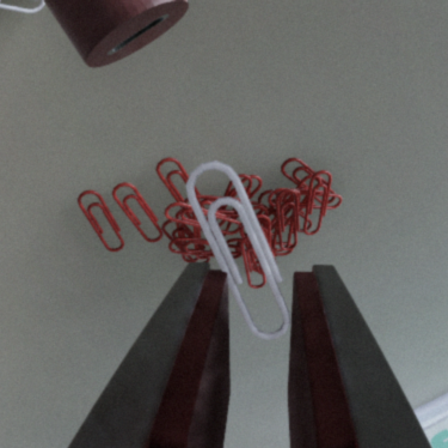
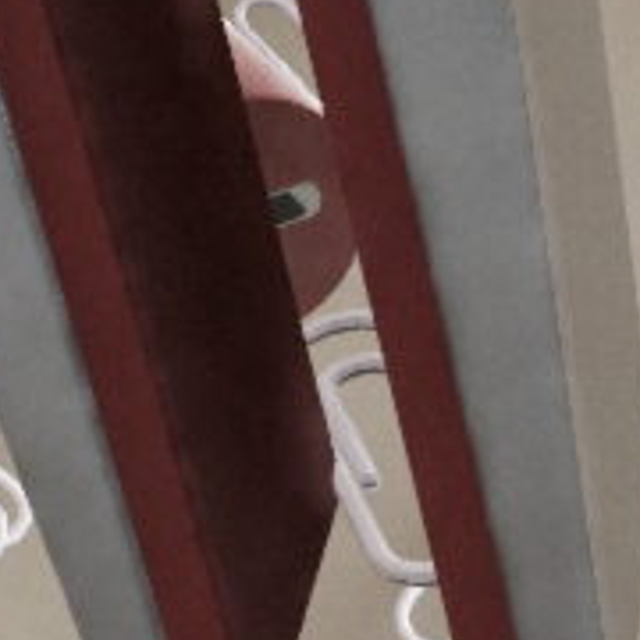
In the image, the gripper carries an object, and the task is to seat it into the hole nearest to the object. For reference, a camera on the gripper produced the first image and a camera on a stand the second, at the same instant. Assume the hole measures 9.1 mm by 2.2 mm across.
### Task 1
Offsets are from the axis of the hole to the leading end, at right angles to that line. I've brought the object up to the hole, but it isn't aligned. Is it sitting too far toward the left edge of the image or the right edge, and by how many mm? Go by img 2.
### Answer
The left edge, 3 mm

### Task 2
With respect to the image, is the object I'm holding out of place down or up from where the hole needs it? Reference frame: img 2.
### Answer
up

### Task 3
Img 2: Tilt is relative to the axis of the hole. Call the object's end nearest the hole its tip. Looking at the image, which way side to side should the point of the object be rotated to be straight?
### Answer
Left

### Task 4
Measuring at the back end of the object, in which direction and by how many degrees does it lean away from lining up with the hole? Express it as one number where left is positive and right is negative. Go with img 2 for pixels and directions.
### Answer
+7°
